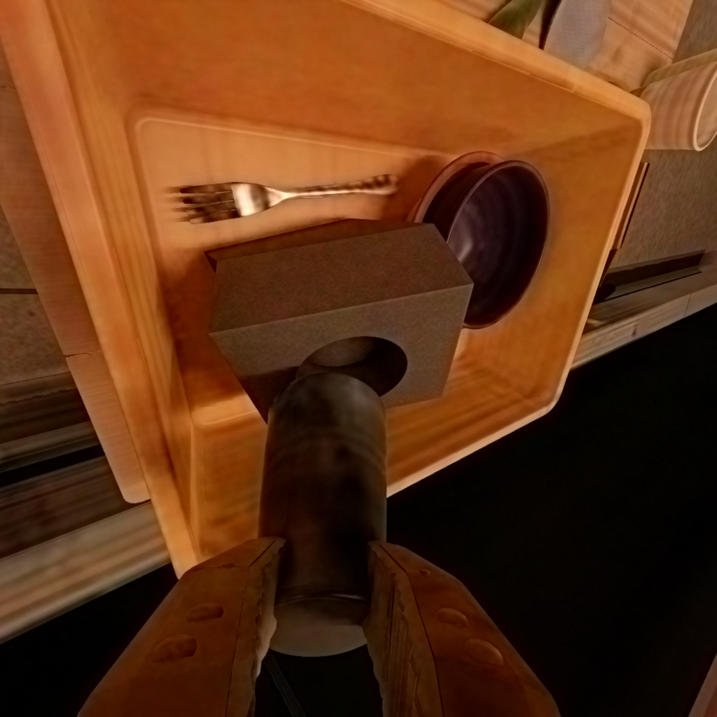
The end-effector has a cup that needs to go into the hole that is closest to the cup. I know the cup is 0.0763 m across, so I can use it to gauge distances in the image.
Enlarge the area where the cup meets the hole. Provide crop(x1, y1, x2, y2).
crop(160, 277, 600, 717)
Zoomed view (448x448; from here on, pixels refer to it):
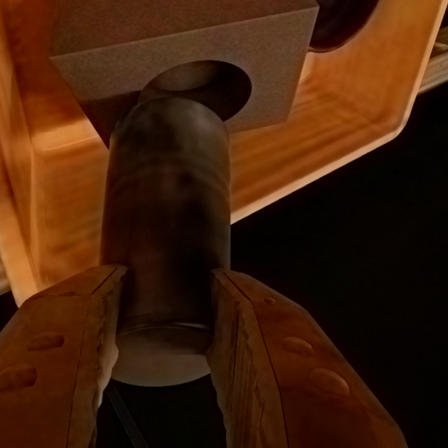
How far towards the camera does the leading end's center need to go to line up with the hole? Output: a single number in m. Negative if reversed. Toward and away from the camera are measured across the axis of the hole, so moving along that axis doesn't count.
0.0089
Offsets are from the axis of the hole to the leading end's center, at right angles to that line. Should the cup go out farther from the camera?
No
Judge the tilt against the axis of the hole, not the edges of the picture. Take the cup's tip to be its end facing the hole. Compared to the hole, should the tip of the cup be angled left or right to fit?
Left.
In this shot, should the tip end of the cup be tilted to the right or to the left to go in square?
It should be tilted to the left.
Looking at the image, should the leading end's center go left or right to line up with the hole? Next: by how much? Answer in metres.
Right, 0.0214 m
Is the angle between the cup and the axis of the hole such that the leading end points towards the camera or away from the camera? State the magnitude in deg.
Away, 23°
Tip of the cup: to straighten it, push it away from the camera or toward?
Toward
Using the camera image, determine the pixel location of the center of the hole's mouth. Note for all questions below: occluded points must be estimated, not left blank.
(195, 100)
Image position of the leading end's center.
(171, 148)
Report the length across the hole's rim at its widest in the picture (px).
116 px
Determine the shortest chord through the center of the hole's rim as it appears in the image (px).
68 px
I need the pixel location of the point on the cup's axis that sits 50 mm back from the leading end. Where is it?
(167, 215)
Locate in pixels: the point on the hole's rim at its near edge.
(191, 61)
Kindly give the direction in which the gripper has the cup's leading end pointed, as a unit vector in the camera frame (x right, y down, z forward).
[-0.05, -0.49, 0.87]
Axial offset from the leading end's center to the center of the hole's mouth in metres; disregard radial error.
0.0255 m
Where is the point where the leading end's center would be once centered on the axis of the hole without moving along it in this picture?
(203, 134)
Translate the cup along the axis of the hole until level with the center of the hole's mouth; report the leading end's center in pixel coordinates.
(165, 114)
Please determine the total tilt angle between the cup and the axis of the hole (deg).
24°
